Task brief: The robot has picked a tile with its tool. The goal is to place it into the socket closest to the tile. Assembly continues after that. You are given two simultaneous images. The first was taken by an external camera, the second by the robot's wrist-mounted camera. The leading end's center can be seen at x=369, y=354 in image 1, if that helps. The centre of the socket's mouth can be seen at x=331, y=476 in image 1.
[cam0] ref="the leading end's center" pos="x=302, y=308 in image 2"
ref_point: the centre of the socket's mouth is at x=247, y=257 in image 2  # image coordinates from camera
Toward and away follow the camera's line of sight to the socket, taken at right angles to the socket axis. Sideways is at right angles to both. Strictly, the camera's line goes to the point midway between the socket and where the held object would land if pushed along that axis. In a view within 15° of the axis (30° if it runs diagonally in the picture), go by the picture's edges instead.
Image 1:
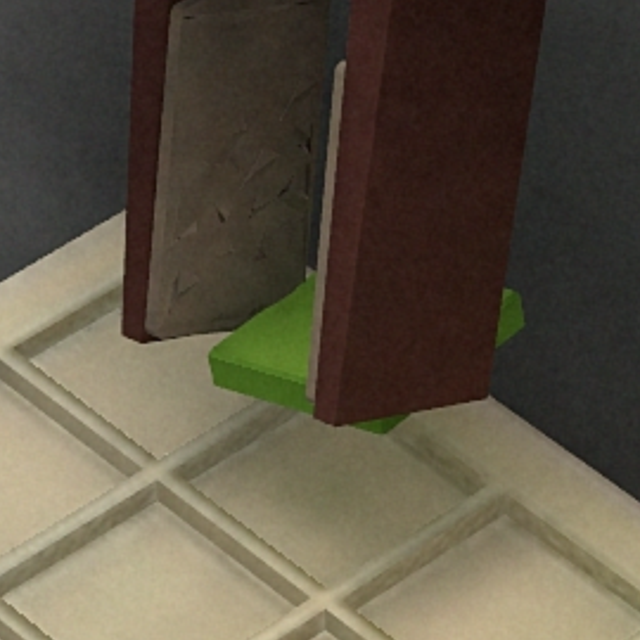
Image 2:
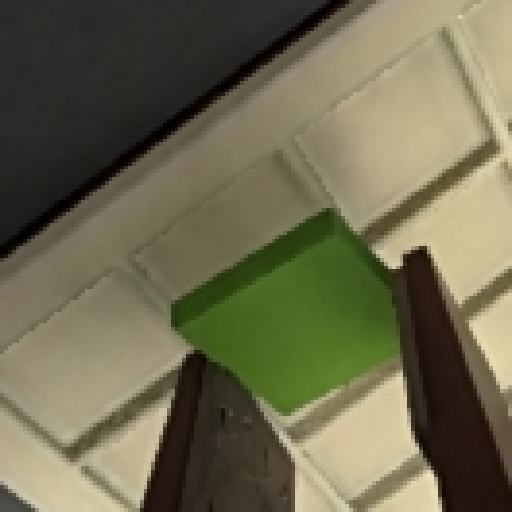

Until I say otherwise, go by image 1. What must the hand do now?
Swing the tile's back end 10° to the right and 12° nearer to the camera, pivoting on its leading end. Turn it 9° clockwise, as seen from its back end. Shift the tile 4.3 mm to the left. Then slide it straight in.
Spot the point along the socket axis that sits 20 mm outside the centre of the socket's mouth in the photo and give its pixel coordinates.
x=331, y=351
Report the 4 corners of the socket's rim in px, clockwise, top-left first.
x=171, y=469, x=339, y=366, x=492, y=482, x=323, y=591
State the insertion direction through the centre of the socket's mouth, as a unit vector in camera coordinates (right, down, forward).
[-0.01, 0.72, 0.69]
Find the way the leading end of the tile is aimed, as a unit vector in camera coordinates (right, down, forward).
[0.17, 0.84, 0.52]
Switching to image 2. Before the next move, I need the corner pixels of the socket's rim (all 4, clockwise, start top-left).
x=127, y=255, x=280, y=147, x=354, y=259, x=216, y=356
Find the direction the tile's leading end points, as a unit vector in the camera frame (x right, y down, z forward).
[-0.14, -0.70, 0.70]
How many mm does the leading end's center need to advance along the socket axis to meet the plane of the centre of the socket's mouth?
19.3 mm
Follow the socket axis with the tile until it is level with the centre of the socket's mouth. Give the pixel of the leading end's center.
x=251, y=233
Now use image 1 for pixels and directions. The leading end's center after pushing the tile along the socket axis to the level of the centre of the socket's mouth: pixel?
x=368, y=474
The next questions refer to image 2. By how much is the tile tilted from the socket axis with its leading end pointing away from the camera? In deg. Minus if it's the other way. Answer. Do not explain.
0
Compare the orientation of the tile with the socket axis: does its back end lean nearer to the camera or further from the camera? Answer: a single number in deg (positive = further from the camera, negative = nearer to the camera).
0
